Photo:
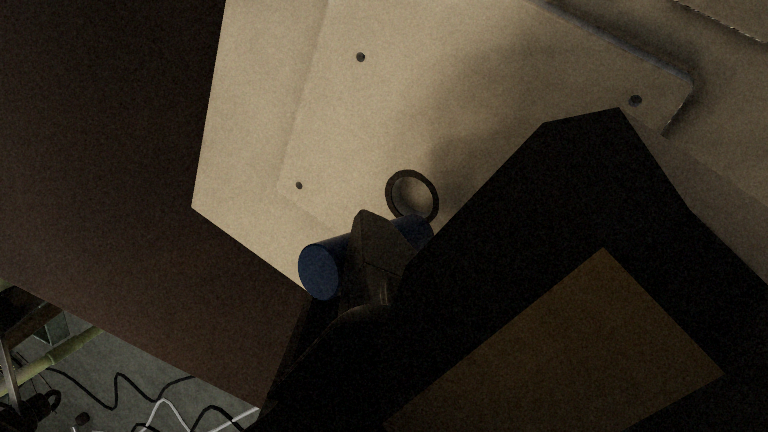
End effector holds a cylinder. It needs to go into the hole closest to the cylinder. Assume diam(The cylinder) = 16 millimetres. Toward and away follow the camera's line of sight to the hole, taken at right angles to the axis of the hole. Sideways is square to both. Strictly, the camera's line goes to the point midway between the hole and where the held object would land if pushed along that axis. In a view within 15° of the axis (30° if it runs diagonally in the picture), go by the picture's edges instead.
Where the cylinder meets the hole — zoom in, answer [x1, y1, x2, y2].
[250, 130, 530, 410]
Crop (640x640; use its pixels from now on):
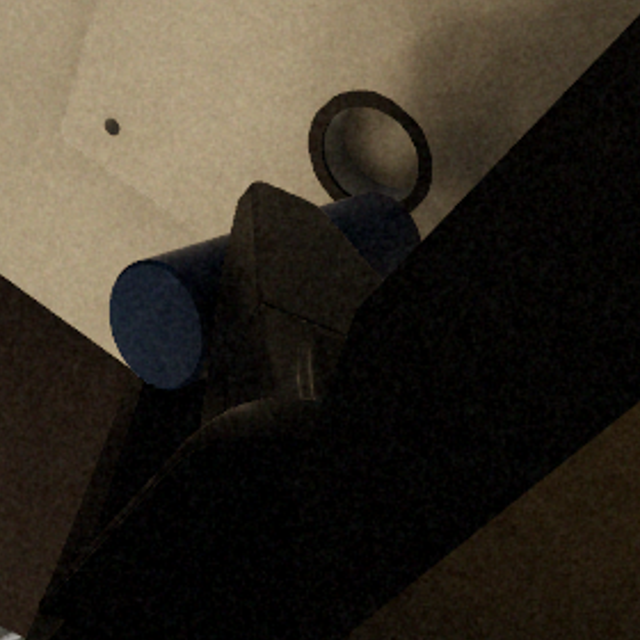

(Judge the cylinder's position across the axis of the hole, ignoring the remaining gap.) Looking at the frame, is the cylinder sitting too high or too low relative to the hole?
Too low

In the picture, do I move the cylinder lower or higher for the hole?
Move it higher in the picture.

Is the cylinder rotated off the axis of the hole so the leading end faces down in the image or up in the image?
down

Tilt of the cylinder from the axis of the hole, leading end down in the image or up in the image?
down

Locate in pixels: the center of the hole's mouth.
(369, 157)

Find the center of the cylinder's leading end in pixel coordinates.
(377, 244)

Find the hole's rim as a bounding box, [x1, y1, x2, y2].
[320, 107, 418, 207]

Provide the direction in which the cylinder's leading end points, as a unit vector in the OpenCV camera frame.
[0.59, -0.17, 0.79]

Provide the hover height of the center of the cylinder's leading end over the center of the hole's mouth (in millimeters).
13 mm

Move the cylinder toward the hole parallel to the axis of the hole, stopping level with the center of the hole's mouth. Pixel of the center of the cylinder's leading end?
(412, 210)

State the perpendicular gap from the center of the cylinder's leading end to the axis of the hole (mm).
11 mm
